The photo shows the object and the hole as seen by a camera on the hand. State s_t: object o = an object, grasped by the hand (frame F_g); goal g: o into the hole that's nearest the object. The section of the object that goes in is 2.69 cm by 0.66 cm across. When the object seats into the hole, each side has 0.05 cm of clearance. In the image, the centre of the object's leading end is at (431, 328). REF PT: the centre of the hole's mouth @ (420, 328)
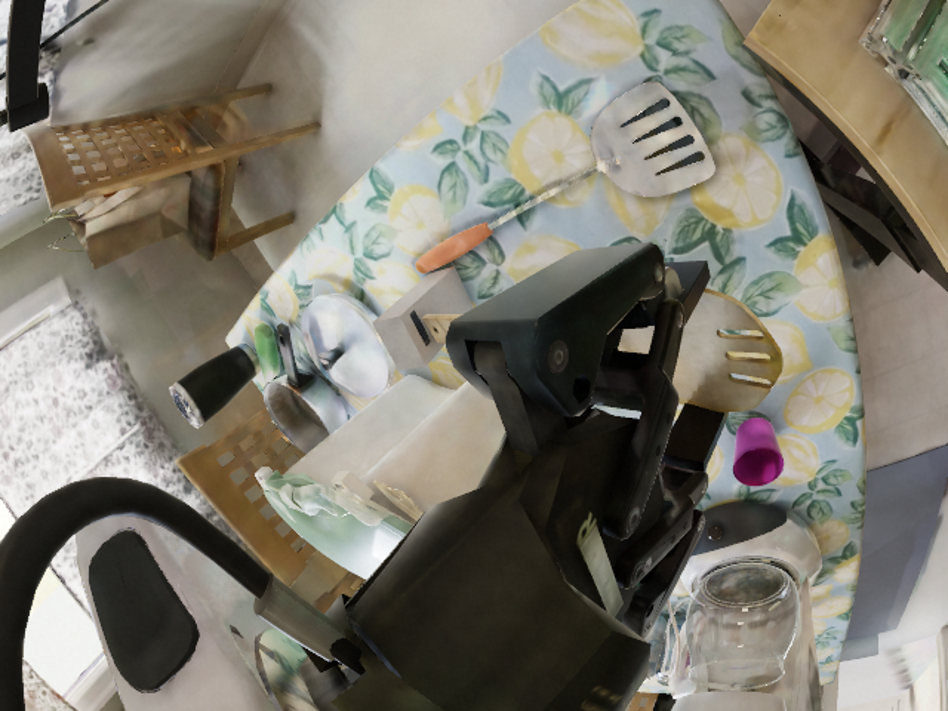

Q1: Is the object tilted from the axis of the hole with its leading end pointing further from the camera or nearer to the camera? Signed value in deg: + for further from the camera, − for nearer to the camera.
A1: +26

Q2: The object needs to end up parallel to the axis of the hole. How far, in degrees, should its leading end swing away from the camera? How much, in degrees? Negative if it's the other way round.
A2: -26

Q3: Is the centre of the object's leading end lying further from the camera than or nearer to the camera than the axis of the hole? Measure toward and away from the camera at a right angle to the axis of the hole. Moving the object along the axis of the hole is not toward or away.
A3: Further

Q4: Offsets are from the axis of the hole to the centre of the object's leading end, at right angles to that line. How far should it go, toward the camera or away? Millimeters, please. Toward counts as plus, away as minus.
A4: +7.6 mm

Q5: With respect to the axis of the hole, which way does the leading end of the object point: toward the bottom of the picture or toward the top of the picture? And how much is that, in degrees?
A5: Up, 7 deg

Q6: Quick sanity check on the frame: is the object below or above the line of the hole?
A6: Below

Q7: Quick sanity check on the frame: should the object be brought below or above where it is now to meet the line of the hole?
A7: Above
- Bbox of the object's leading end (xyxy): [422, 315, 440, 340]
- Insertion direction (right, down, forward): [-0.82, 0.11, 0.56]
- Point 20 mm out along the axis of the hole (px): (438, 324)
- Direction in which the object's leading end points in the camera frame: [-0.53, -0.09, 0.84]
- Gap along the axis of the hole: 6.2 mm
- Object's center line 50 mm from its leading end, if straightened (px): (480, 318)
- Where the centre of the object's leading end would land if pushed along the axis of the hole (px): (426, 329)
